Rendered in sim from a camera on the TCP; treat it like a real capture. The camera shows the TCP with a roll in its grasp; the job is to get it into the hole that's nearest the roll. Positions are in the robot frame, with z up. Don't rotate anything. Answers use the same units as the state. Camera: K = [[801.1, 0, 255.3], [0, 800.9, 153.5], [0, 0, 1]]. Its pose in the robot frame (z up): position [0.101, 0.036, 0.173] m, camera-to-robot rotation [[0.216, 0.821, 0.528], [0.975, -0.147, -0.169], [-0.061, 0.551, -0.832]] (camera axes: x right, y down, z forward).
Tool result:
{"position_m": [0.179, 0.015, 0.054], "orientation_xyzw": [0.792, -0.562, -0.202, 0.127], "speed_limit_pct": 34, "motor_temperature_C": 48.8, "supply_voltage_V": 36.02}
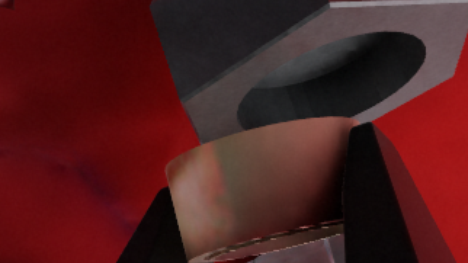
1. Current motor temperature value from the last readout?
48.8 C
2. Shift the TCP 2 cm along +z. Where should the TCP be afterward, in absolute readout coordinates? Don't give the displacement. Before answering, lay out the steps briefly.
Now at [0.179, 0.015, 0.054]
Move by [0.000, 0.000, 0.020]
x: 0.179 + 0.000 = 0.179
y: 0.015 + 0.000 = 0.015
z: 0.054 + 0.020 = 0.074
So: [0.179, 0.015, 0.074]
